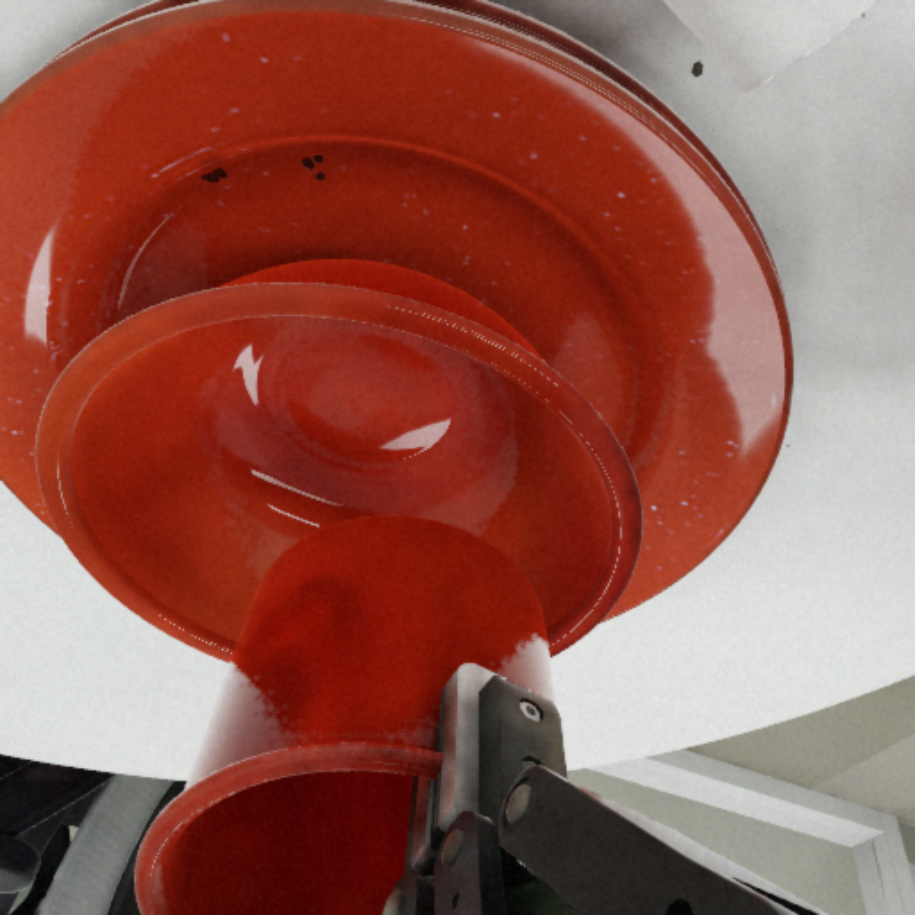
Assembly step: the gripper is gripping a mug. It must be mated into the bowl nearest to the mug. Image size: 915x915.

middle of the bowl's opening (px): (336, 537)
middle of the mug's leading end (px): (398, 629)
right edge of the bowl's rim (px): (602, 582)
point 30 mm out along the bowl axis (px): (316, 628)
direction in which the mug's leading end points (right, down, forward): [0.01, -0.53, 0.85]
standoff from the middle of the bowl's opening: 0.020 m
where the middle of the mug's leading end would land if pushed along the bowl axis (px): (406, 570)
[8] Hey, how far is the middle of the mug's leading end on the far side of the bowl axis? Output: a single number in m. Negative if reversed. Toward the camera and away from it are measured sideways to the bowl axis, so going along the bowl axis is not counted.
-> 0.010
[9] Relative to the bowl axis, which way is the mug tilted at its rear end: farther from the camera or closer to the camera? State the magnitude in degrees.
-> closer, 14 degrees
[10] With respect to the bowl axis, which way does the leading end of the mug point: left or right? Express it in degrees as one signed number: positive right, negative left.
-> -1
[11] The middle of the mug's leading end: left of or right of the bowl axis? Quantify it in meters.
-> right, 0.021 m
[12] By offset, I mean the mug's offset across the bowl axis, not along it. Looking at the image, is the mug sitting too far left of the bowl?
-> No
